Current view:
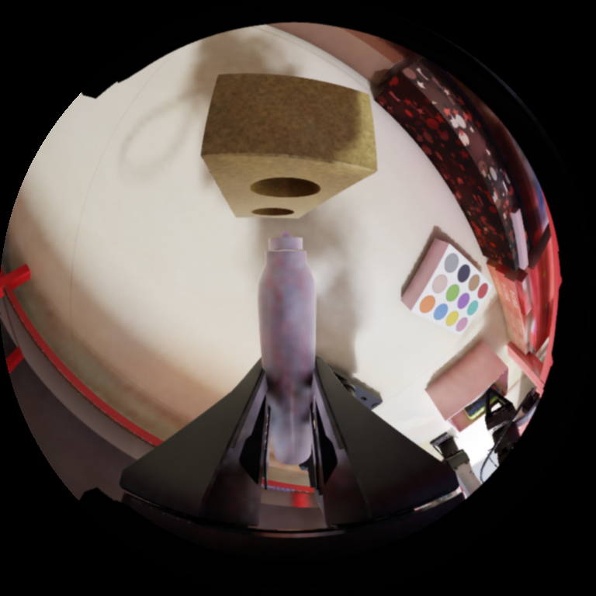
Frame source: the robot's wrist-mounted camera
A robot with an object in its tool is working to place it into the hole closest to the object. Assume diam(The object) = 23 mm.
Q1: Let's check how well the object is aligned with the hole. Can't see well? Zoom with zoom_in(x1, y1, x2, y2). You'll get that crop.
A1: zoom_in(100, 80, 470, 450)
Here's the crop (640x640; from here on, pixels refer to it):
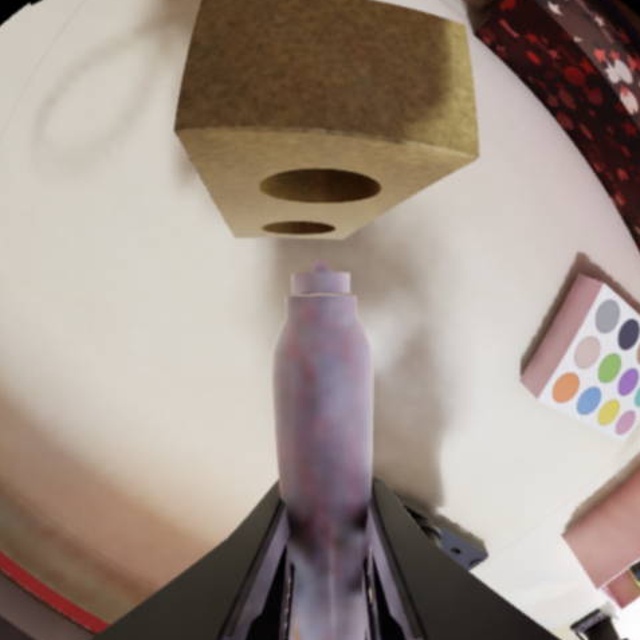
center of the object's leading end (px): (320, 259)
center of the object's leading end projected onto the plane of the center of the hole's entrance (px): (322, 186)
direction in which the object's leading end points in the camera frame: [-0.01, -0.98, -0.22]
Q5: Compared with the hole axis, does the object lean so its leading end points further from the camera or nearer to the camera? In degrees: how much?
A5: 1 degree further
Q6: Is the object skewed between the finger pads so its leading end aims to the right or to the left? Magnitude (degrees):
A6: 0 degrees
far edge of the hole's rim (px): (319, 203)
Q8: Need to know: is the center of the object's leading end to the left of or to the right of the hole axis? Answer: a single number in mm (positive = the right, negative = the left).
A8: 0.5
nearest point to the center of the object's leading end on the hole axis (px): (318, 260)
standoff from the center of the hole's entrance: 16.8 mm
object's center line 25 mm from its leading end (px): (322, 371)
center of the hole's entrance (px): (320, 188)
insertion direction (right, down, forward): [0.02, -0.97, -0.23]
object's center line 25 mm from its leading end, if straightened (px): (319, 371)
